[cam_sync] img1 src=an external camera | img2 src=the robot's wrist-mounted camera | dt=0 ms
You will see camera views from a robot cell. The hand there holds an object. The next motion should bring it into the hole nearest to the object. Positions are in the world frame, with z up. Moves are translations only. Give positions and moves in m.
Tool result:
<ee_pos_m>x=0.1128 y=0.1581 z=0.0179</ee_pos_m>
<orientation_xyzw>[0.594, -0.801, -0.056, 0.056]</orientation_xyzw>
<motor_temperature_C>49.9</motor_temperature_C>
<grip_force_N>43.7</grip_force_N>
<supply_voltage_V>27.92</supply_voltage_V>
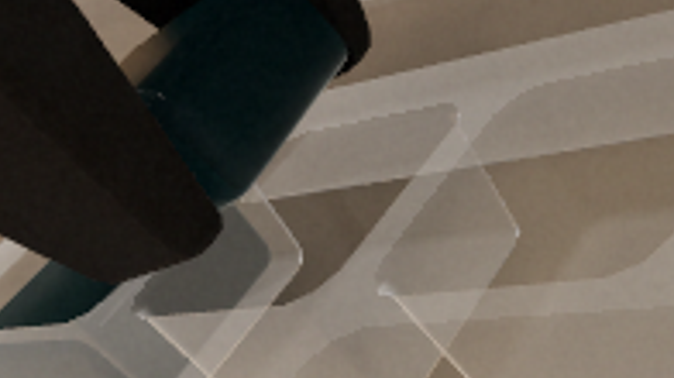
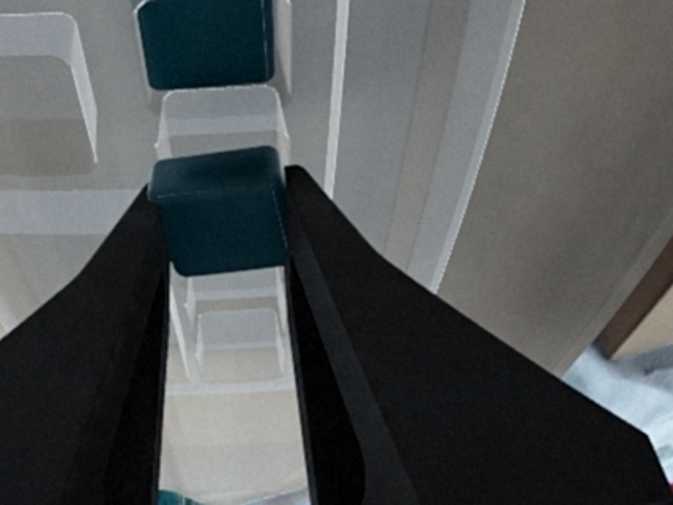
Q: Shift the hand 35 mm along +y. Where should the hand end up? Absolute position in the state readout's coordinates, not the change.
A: x=0.1128 y=0.1931 z=0.0179
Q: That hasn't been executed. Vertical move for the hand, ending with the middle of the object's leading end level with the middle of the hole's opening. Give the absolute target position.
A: x=0.1128 y=0.1581 z=0.0128
